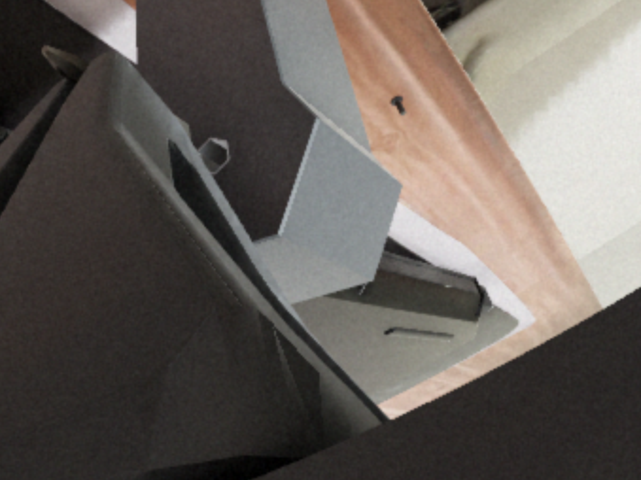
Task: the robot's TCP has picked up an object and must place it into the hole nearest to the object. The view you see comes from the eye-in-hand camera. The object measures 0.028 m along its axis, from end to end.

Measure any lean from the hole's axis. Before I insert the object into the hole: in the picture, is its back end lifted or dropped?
Lifted
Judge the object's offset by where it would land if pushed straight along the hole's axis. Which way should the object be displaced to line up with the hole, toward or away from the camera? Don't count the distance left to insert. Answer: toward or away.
toward
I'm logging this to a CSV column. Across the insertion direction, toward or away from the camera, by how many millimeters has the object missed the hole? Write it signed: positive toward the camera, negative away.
-2.5
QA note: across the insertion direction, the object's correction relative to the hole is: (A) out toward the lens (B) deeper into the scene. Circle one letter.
A
